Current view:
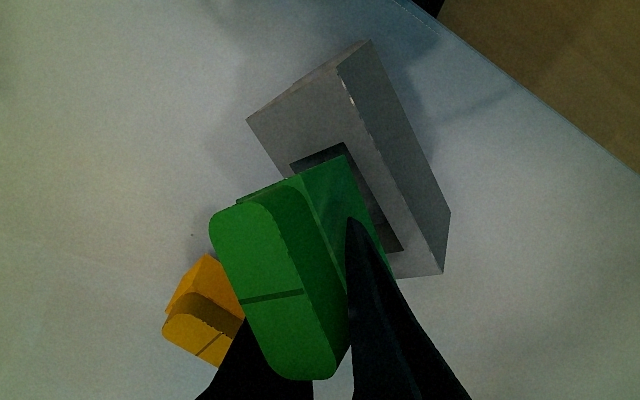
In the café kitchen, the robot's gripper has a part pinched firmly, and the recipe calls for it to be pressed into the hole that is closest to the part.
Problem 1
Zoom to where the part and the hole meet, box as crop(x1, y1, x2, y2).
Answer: crop(160, 10, 510, 360)
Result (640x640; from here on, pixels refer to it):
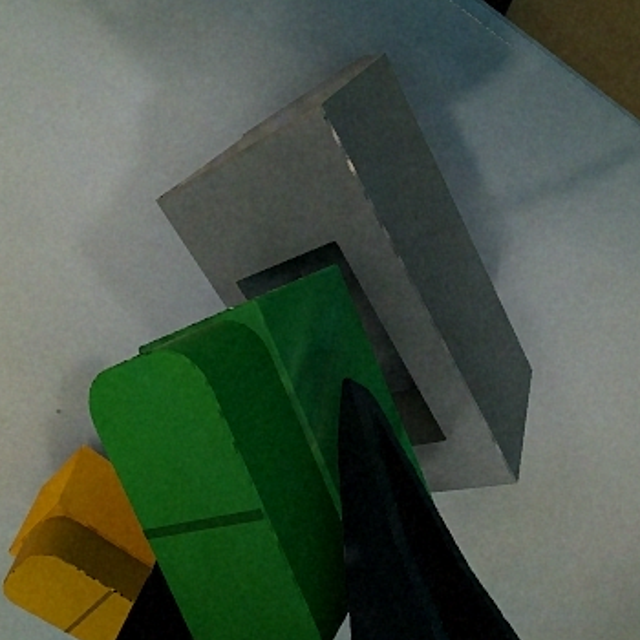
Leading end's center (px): (332, 401)
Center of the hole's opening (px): (342, 362)
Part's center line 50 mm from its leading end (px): (222, 503)
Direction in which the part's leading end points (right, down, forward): [0.44, -0.28, 0.85]
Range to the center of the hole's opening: 16.1 cm
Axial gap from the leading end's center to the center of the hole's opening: 14.9 mm
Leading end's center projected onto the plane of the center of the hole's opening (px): (350, 366)
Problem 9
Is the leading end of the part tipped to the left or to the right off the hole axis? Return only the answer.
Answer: Right
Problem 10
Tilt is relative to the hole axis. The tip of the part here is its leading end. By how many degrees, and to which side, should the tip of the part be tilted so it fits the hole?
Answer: 10.7° to the left
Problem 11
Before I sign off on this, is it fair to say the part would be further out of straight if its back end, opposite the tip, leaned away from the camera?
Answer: No
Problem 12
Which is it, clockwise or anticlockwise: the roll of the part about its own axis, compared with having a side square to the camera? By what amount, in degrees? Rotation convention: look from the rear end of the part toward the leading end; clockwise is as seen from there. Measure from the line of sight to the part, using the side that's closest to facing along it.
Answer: Clockwise, 23.5°
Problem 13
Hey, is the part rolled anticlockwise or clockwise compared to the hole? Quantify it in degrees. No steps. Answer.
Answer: Anticlockwise, 0.7°
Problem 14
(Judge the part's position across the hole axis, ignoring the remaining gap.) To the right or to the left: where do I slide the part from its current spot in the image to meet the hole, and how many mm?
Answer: To the left, 2.3 mm
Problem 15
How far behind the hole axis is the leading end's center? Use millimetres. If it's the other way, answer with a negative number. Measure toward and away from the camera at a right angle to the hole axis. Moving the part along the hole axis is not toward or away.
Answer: 0.1
